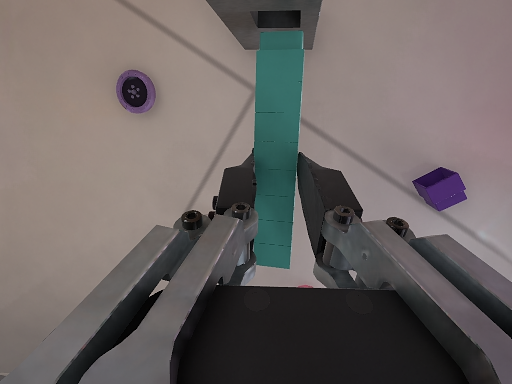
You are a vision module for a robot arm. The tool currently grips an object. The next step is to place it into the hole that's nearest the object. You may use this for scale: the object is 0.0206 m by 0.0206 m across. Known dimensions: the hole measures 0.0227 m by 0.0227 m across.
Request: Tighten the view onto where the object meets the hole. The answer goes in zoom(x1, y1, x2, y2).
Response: zoom(180, 0, 420, 240)
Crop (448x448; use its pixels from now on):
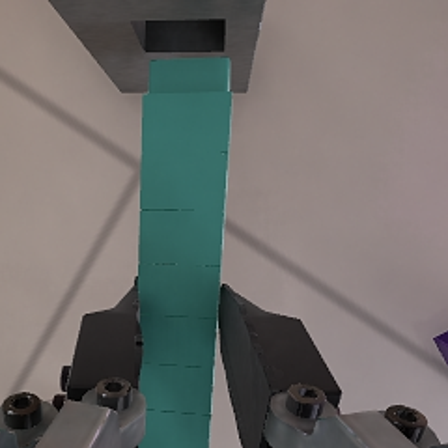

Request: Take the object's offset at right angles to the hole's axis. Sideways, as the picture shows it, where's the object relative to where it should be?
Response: Too far right

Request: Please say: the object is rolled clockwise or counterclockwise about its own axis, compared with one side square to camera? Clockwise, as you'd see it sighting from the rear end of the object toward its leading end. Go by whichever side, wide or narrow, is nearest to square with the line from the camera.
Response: Counterclockwise

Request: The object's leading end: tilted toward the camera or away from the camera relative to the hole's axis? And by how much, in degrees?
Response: Away, 3°

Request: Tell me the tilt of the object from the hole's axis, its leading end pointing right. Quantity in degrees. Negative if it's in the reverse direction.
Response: -1

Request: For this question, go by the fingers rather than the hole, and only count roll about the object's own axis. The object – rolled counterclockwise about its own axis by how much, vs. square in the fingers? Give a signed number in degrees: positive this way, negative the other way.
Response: 10

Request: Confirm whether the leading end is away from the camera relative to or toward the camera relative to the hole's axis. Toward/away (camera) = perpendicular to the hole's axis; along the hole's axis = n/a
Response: Toward

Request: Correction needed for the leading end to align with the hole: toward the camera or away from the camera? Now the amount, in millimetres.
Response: Away, 9 mm

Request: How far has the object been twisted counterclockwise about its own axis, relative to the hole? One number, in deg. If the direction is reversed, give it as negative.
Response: 1
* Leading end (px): (192, 72)
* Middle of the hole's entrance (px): (180, 37)
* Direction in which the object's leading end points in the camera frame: [0.03, -0.97, -0.24]
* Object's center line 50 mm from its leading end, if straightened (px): (179, 275)
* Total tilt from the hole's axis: 3°
